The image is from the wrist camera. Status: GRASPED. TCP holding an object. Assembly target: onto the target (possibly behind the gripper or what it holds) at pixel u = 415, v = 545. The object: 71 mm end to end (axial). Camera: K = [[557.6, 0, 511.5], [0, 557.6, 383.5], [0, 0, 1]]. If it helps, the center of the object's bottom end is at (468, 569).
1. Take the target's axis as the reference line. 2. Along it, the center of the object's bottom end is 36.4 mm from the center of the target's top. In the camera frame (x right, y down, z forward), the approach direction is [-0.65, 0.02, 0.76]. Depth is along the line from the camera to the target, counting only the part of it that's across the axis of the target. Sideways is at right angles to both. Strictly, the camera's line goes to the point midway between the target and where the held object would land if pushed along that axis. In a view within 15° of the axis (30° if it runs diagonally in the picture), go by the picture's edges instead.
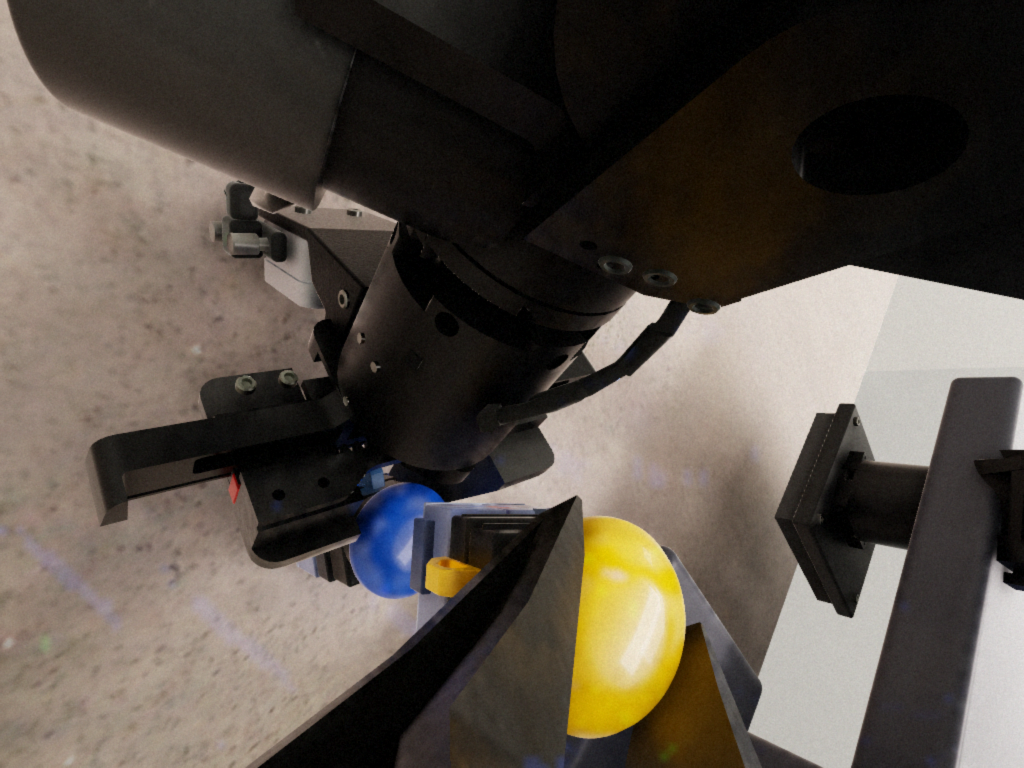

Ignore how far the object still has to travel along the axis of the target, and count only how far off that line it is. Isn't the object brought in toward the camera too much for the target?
Yes
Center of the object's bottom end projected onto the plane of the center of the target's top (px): (405, 544)
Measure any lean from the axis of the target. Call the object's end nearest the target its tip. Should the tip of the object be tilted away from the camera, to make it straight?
No
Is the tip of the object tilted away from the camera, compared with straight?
Yes
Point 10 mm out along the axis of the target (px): (431, 551)
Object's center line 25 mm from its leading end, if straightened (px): (524, 592)
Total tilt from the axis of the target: 13°
